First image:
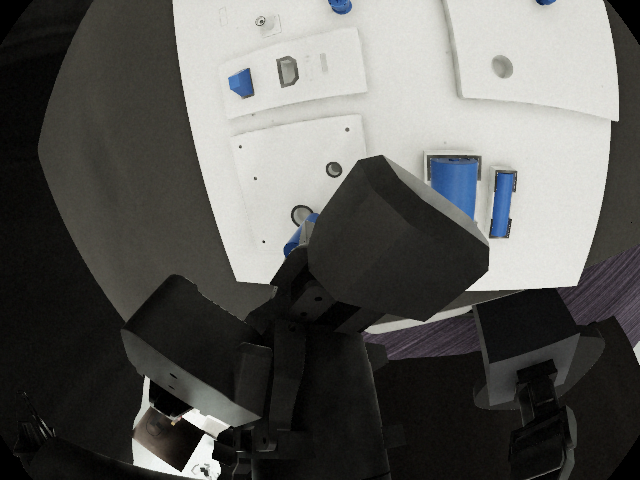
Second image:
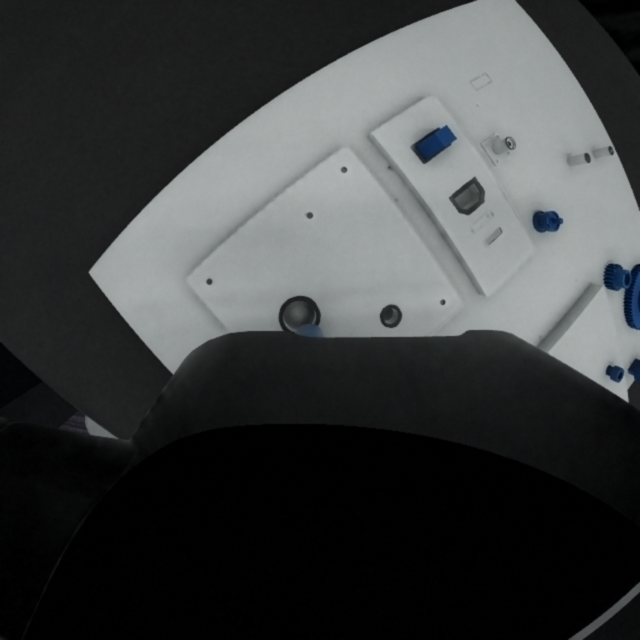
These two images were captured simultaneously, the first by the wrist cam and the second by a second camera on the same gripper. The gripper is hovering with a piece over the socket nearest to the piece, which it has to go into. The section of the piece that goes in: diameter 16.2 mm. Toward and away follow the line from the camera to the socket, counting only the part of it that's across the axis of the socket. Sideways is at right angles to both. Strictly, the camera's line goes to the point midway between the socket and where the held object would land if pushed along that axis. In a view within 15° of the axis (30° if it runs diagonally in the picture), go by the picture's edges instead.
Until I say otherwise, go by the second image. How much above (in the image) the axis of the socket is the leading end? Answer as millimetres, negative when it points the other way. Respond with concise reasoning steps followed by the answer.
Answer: Leading end at (309, 338), socket at (299, 317)
Gap along the axis ≈ 3.0 mm
Pushed straight in, it lands at (309, 337)
Its miss has a component of 20.2 px toward the bottom of the picture
Scale that way ≈ 1.86 px/mm
Offset = 20.2 / 1.86 = 10.9 mm
Final answer: -10.9
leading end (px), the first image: (315, 221)
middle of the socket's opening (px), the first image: (303, 217)
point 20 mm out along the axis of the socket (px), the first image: (294, 227)
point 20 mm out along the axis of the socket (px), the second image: (301, 325)
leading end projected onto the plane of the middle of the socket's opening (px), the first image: (316, 220)
